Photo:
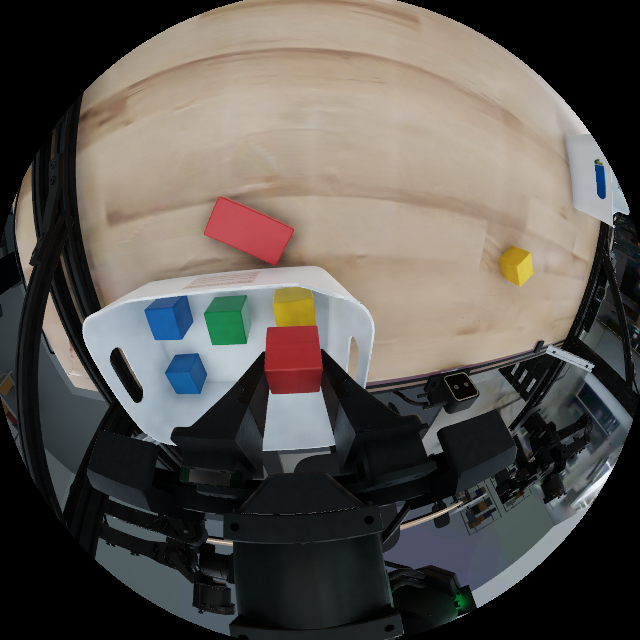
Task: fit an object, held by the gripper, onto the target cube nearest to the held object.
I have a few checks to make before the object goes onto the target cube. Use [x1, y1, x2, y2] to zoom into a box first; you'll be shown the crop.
[200, 250, 350, 400]
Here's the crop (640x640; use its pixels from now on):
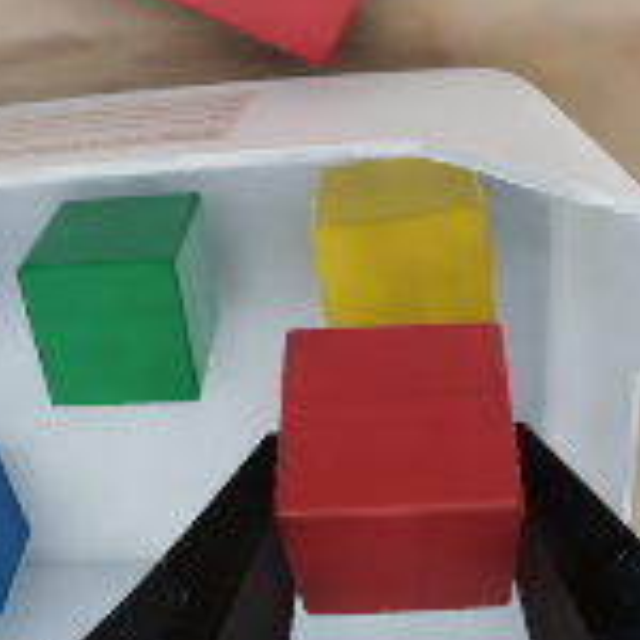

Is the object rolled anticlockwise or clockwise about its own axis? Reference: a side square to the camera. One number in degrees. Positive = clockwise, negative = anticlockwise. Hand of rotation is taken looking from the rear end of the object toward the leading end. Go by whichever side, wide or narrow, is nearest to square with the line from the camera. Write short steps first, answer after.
Across its leading end, its midline runs from [296, 391] to [497, 383]
Square to the camera, that would run from [296, 390] to [497, 384]
So it's rolled about 1° anticlockwise
Answer: -1

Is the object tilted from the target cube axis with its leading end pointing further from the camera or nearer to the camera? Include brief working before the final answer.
Leading end at [396, 388]
30 mm back along its center line: [404, 568]
If it were straight, that would be at [402, 526]
The difference has a component of 50.2 px further from the camera
At about 5.55 px/mm, that's 50.2 / 5.55 = 9.0 mm
Its rear end leans asin(9.0 / 30) = 17° that way, so its leading end points nearer to the camera
Answer: Nearer

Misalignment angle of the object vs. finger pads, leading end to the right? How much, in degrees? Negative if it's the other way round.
0

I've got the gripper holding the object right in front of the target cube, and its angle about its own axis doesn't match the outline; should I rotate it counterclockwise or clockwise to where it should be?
Rotate it 5° counterclockwise.

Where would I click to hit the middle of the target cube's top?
[407, 297]

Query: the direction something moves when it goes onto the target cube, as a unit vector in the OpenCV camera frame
[-0.12, -0.49, 0.86]

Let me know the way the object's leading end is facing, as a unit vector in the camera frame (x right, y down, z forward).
[-0.10, -0.73, 0.67]

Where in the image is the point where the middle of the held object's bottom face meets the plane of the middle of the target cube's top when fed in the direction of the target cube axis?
[393, 297]
